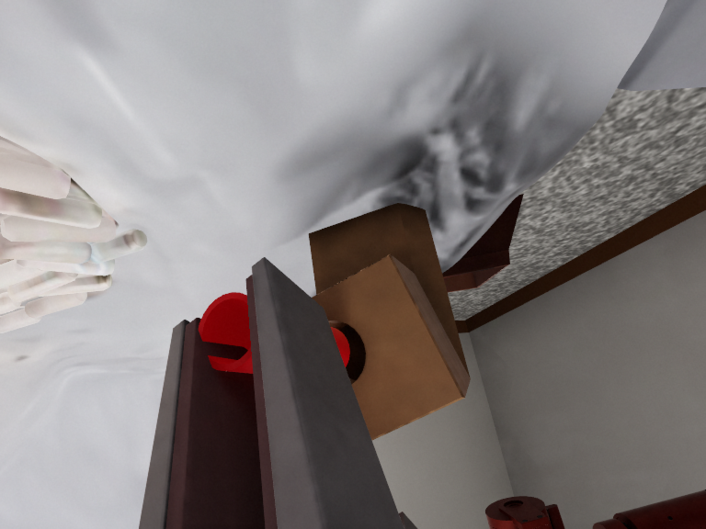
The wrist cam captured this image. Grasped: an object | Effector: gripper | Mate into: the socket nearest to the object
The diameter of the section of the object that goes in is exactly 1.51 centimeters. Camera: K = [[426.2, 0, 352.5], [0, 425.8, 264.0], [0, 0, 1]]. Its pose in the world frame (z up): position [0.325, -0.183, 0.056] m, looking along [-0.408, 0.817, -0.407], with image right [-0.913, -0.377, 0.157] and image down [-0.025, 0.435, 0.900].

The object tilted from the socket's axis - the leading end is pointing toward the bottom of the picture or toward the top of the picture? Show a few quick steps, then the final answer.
Leading end at (327, 353)
30 mm back along its center line: (268, 339)
If it were straight, that would be at (279, 360)
The difference has a component of 22.0 px toward the top of the picture
At about 4.58 px/mm, that's 22.0 / 4.58 = 4.8 mm
Its rear end leans asin(4.8 / 30) = 9° that way, so its leading end points toward the bottom of the picture
=> down

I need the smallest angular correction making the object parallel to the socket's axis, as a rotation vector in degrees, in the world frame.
[-7, -7, -4]

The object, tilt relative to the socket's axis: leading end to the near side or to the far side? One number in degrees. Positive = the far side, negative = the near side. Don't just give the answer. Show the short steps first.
Leading end at (327, 353)
30 mm back along its center line: (268, 339)
If it were straight, that would be at (279, 360)
The difference has a component of 9.5 px to the far side
At about 4.1 px/mm, that's 9.5 / 4.1 = 2.3 mm
Its rear end leans asin(2.3 / 30) = 4° that way, so its leading end points to the near side
=> -4

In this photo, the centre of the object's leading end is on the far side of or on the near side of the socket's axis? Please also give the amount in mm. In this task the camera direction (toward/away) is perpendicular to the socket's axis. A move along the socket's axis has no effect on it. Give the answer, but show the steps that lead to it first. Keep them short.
Leading end at (327, 353), socket at (332, 355)
Gap along the axis ≈ 3.0 mm
Pushed straight in, it lands at (330, 352)
Its miss has a component of 1.6 px to the far side
Scale that way ≈ 3.23 px/mm
Offset = 1.6 / 3.23 = 0.5 mm
=> far side, 0.5 mm

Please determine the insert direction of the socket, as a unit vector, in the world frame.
[-0.66, 0.73, -0.21]
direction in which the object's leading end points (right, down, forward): [0.38, 0.28, 0.88]
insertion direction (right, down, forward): [0.29, 0.15, 0.94]
